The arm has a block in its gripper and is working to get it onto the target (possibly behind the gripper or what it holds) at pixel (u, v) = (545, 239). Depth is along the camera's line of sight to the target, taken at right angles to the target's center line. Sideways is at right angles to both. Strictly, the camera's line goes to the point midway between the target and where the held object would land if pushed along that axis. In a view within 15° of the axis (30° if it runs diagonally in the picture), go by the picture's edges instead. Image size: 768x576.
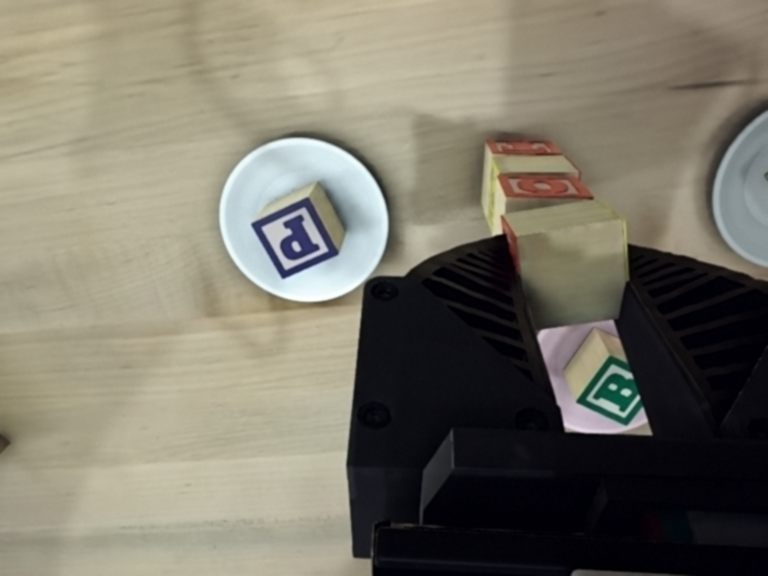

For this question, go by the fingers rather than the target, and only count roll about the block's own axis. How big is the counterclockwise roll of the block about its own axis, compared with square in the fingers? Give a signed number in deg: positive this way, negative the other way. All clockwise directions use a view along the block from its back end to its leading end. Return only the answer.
+11
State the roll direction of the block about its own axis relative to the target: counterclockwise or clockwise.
Counterclockwise
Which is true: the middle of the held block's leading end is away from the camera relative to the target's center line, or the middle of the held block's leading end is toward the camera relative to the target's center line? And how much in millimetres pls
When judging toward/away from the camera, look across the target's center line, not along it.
0.0 mm
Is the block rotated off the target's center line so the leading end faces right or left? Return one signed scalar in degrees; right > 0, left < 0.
-3
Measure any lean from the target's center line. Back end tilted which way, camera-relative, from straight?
Toward the camera.
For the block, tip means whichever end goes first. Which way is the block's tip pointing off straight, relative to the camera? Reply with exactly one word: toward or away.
away
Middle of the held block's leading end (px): (552, 250)
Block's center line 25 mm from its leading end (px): (570, 273)
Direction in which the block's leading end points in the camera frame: [0.04, -0.31, 0.95]
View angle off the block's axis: 19°
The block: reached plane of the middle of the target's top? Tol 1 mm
No
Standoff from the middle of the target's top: 11.8 mm
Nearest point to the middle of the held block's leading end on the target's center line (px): (551, 250)
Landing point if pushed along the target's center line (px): (545, 238)
